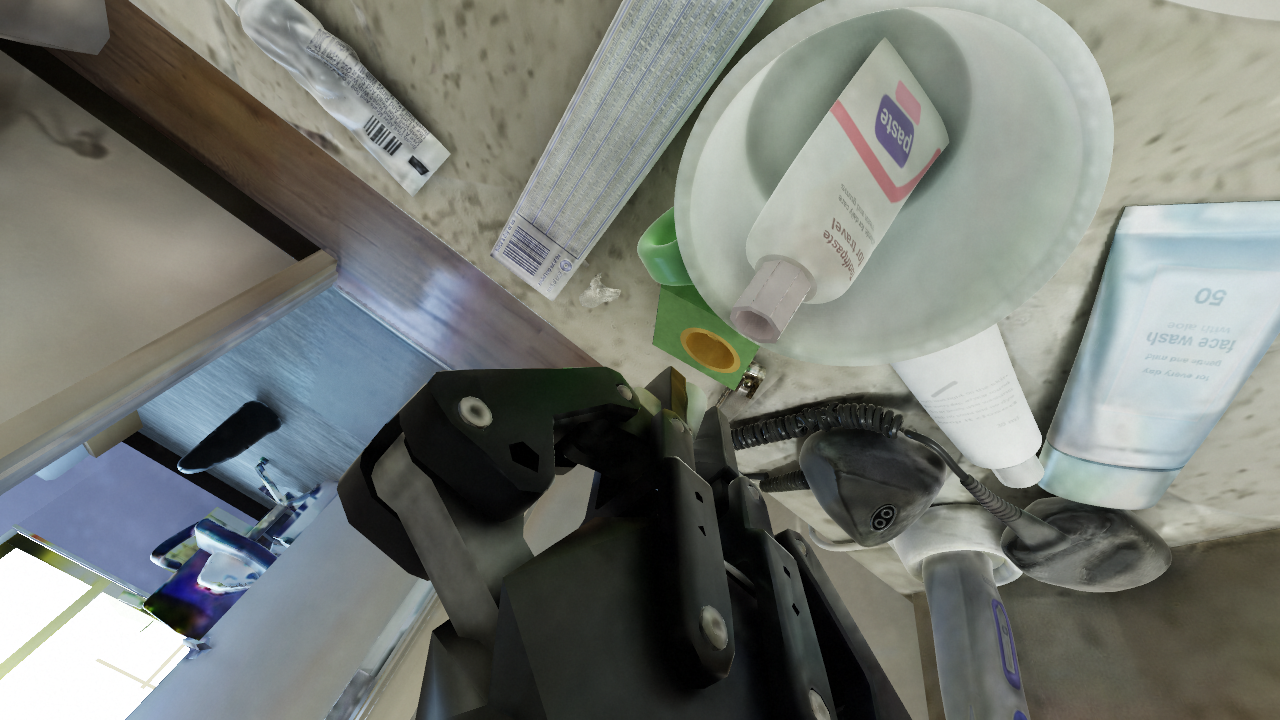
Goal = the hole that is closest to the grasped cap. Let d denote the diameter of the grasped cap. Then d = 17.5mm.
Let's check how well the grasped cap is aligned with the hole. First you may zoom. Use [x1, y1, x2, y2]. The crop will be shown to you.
[640, 310, 780, 450]
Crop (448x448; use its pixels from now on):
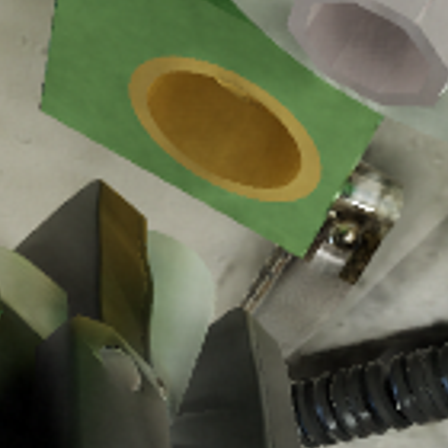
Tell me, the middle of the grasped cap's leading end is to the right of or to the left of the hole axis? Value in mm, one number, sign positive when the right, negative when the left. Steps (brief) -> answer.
Leading end at (141, 286), hole at (222, 131)
Gap along the axis ≈ 23.4 mm
Pushed straight in, it lands at (235, 137)
Its miss has a component of 13.9 px to the right
Scale that way ≈ 8.24 px/mm
Offset = 13.9 / 8.24 = 1.7 mm
Answer: 1.7
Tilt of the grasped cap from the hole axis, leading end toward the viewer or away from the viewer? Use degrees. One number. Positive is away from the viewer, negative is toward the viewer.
29
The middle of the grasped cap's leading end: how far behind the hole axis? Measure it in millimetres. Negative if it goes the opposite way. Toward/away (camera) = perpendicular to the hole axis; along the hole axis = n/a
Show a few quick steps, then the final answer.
Leading end at (141, 286), hole at (222, 131)
Gap along the axis ≈ 23.4 mm
Pushed straight in, it lands at (235, 137)
Its miss has a component of 1.4 px toward the viewer
Scale that way ≈ 4.17 px/mm
Offset = 1.4 / 4.17 = 0.3 mm
Answer: -0.3
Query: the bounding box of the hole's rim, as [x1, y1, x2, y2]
[146, 71, 301, 188]
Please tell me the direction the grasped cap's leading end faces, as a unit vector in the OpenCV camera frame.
[0.25, -0.53, 0.81]
